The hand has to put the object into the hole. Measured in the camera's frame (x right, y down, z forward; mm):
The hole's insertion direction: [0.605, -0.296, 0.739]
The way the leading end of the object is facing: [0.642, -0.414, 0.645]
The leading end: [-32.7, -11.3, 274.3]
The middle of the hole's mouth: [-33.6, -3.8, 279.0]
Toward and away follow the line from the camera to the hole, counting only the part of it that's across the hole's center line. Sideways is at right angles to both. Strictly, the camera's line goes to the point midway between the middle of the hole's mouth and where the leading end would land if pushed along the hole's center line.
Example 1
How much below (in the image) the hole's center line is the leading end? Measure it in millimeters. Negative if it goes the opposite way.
-7
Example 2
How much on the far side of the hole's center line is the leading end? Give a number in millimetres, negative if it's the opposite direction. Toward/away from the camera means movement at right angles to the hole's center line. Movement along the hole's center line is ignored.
-6
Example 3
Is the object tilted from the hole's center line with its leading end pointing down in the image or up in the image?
Up
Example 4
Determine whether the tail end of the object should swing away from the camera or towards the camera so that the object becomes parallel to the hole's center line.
Towards
